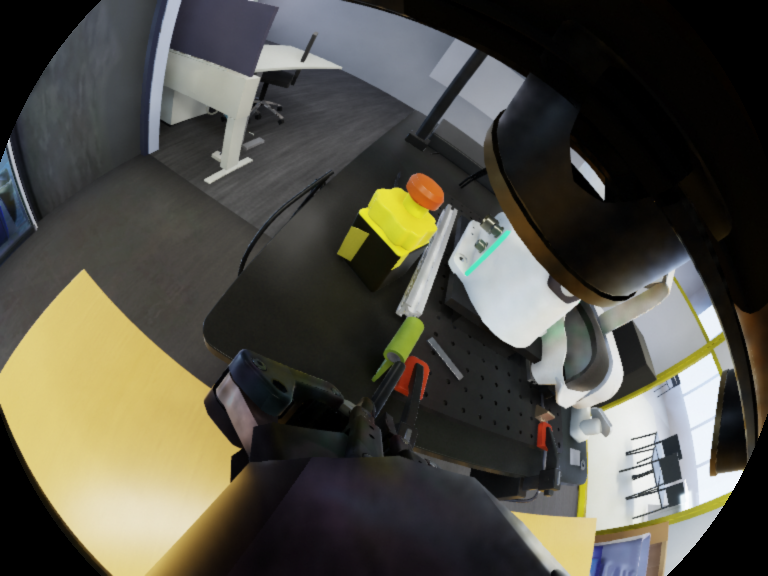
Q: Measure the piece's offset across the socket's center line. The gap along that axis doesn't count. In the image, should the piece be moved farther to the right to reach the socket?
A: No
